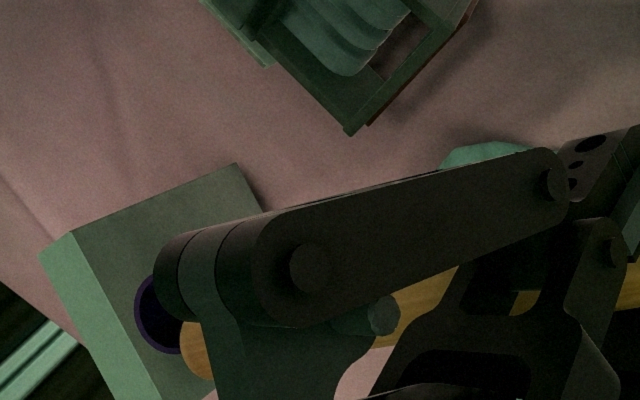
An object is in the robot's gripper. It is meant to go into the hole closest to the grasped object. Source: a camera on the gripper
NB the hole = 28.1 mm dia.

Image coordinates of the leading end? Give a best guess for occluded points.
[207, 342]
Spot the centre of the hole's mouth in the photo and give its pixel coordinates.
[173, 311]
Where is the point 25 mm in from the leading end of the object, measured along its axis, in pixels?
[254, 331]
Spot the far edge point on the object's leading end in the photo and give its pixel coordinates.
[233, 331]
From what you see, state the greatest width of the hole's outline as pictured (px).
74
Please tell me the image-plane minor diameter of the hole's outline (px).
63
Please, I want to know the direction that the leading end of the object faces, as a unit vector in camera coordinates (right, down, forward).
[-0.75, 0.29, 0.60]
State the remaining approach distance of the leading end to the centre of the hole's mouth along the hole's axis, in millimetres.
14.7 mm
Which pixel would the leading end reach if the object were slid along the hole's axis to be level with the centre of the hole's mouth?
[185, 349]
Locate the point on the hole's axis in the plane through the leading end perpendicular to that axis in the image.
[194, 302]
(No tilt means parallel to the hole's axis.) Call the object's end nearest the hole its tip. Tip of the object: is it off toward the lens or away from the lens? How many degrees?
Toward the lens, 4°
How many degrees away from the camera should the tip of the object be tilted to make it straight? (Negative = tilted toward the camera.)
4°
